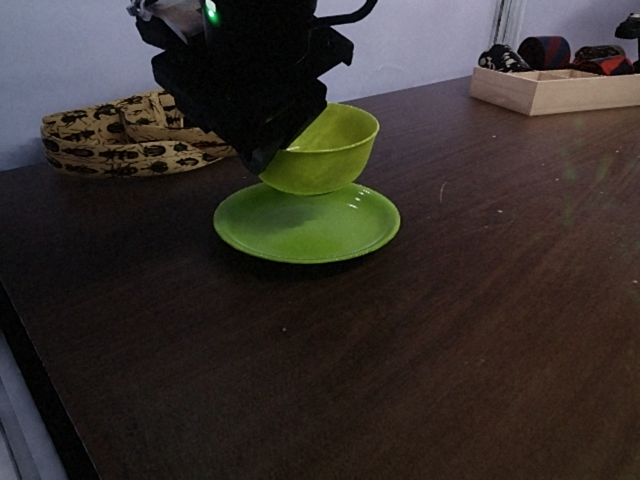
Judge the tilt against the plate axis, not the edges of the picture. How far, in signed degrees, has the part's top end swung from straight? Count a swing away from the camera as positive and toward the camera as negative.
-5°

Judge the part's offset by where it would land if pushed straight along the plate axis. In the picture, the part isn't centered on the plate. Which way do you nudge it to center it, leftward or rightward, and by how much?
Leftward, 1 mm

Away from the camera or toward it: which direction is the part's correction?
Toward the camera.

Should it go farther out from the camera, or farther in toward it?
Farther in toward the camera, 24 mm.
